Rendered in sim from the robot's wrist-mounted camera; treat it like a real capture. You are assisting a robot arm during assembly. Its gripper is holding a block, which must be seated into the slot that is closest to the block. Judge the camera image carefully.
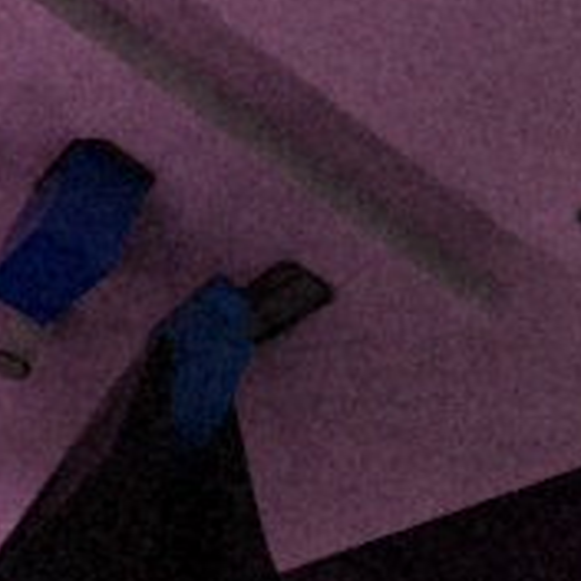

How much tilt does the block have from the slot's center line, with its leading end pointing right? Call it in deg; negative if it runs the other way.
-1
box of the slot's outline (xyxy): [216, 265, 330, 340]
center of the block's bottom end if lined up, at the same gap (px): (265, 330)
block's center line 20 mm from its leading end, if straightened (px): (166, 422)
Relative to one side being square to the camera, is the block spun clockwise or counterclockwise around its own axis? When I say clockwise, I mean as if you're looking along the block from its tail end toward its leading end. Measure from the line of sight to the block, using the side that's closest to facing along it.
clockwise
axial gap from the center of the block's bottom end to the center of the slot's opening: 5.2 mm
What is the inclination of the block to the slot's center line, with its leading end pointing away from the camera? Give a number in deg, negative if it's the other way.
+8
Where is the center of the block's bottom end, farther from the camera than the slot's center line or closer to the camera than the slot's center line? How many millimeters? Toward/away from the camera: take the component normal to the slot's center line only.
closer, 0.1 mm
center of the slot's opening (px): (271, 304)
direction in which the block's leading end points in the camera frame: [0.17, -0.50, 0.85]
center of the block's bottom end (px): (199, 311)
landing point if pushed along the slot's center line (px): (206, 286)
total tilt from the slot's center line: 8°
